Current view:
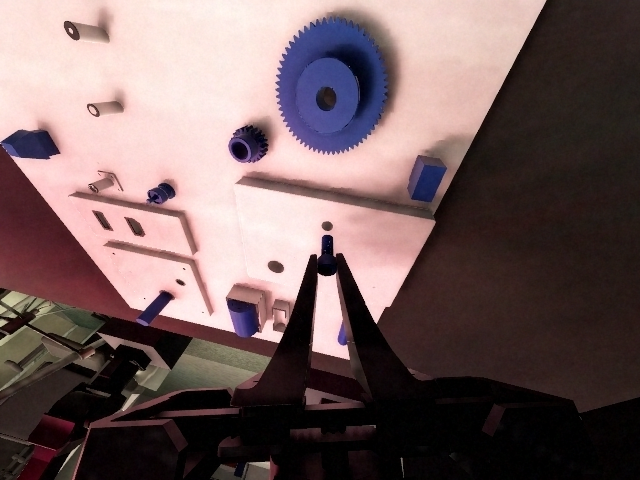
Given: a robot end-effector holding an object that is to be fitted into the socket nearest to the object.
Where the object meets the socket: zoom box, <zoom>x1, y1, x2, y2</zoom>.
<zoom>270, 180, 370, 280</zoom>
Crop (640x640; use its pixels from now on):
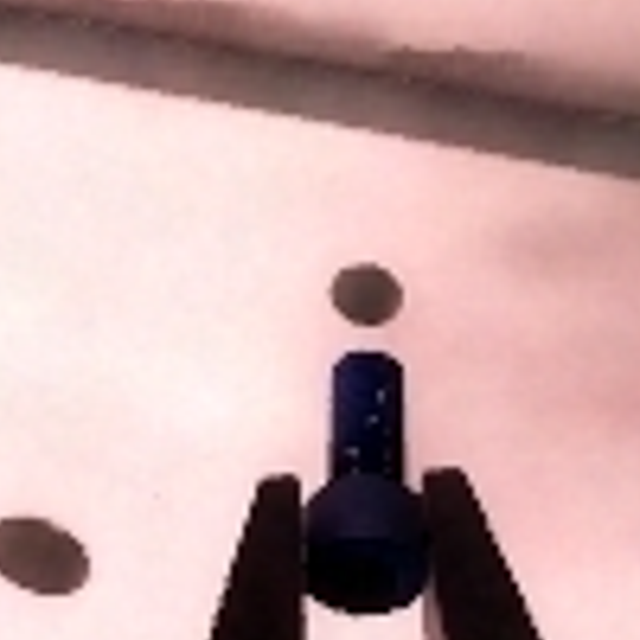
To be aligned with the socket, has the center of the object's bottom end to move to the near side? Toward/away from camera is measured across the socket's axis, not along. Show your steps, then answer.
Leading end at (367, 372), socket at (366, 296)
Gap along the axis ≈ 18.1 mm
Pushed straight in, it lands at (389, 284)
Its miss has a component of 17.5 px to the near side
Scale that way ≈ 6.75 px/mm
Offset = 17.5 / 6.75 = 2.6 mm
Answer: No
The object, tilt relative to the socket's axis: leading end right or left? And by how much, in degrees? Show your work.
Leading end at (367, 372)
20 mm back along its center line: (366, 510)
If it were straight, that would be at (337, 492)
The difference has a component of 33.1 px right
At about 9.98 px/mm, that's 33.1 / 9.98 = 3.3 mm
Its rear end leans asin(3.3 / 20) = 9° that way, so its leading end points left
Answer: Left, 9°
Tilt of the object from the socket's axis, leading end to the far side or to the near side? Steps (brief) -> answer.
Leading end at (367, 372)
20 mm back along its center line: (366, 510)
If it were straight, that would be at (337, 492)
The difference has a component of 12.6 px to the far side
At about 7.26 px/mm, that's 12.6 / 7.26 = 1.7 mm
Its rear end leans asin(1.7 / 20) = 5° that way, so its leading end points to the near side
Answer: Near side
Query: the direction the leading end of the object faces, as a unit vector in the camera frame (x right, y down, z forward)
[0.03, -0.70, 0.71]
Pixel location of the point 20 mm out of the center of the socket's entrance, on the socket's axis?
(339, 395)
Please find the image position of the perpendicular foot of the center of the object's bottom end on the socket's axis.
(342, 384)
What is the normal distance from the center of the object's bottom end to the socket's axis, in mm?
3.5 mm
